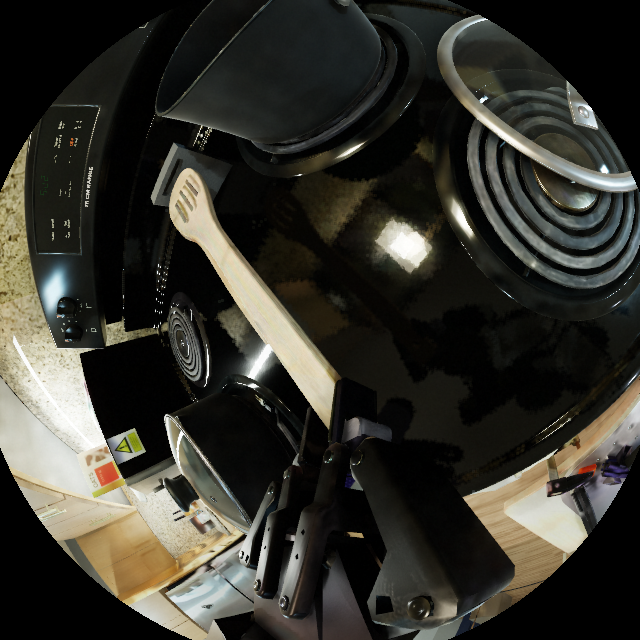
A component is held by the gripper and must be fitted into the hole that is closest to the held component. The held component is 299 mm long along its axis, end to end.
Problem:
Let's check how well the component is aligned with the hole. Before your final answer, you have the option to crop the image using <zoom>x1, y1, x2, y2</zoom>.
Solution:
<zoom>120, 140, 260, 280</zoom>
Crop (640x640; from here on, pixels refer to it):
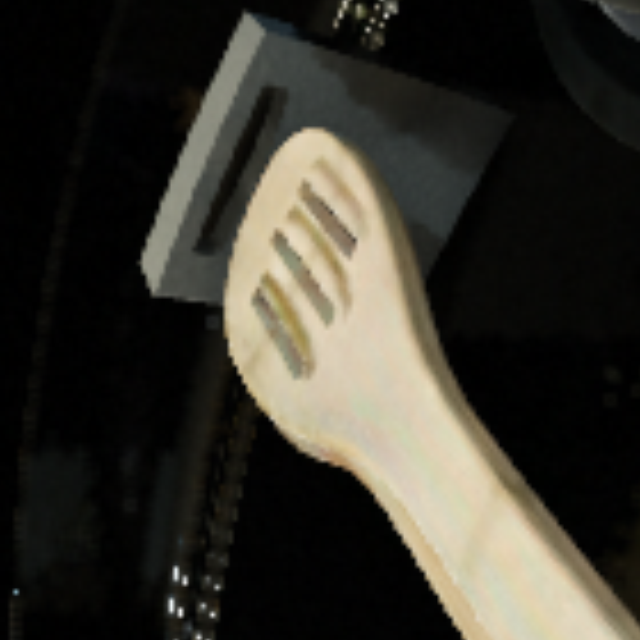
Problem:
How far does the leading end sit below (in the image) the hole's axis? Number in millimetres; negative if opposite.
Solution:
+3.5
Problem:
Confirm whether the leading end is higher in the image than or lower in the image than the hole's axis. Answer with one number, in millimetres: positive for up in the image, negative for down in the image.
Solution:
-3.5
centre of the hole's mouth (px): [242, 172]
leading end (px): [260, 201]
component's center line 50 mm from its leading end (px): [313, 286]
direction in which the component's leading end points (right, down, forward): [-0.62, -0.73, 0.28]
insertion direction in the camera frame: [-0.63, -0.73, 0.27]
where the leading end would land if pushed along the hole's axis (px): [248, 182]
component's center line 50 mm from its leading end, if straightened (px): [316, 286]
